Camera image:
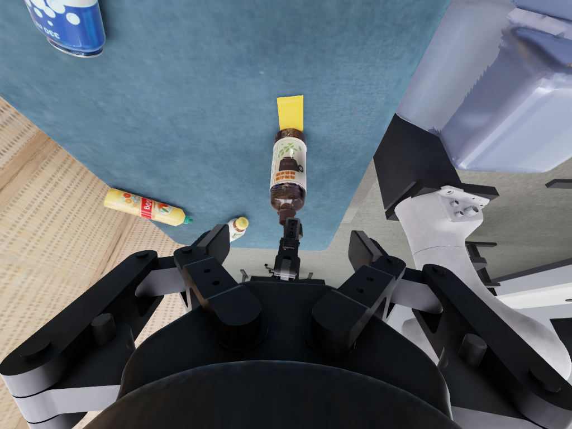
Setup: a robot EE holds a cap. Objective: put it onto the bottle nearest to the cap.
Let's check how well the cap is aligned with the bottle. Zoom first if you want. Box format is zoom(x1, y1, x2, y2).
zoom(240, 170, 340, 270)
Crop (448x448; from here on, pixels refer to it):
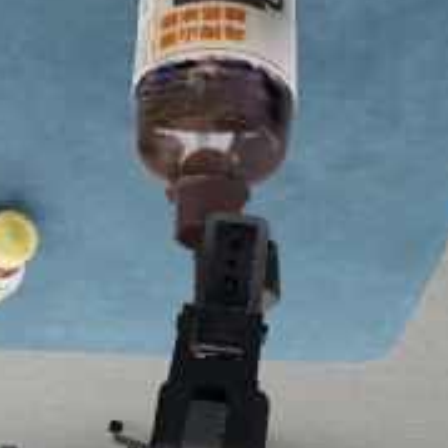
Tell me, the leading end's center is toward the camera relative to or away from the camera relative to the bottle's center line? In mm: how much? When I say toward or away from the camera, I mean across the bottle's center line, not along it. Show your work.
Leading end at (235,252), bottle at (206,237)
Gap along the axis ≈ 4.8 mm
Pushed straight on, it lands at (235,240)
Its miss has a component of 1.1 px away from the camera
Scale that way ≈ 1.27 px/mm
Offset = 1.1 / 1.27 = 0.9 mm
So: 0.9 mm away
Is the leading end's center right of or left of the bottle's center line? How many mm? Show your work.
Leading end at (235,252), bottle at (206,237)
Gap along the axis ≈ 4.8 mm
Pushed straight on, it lands at (235,240)
Its miss has a component of 29.5 px right
Scale that way ≈ 2.76 px/mm
Offset = 29.5 / 2.76 = 10.7 mm
So: 10.7 mm right
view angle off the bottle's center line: 63 degrees
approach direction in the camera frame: [0.04, -0.87, 0.49]
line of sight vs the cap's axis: 63 degrees
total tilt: 4 degrees
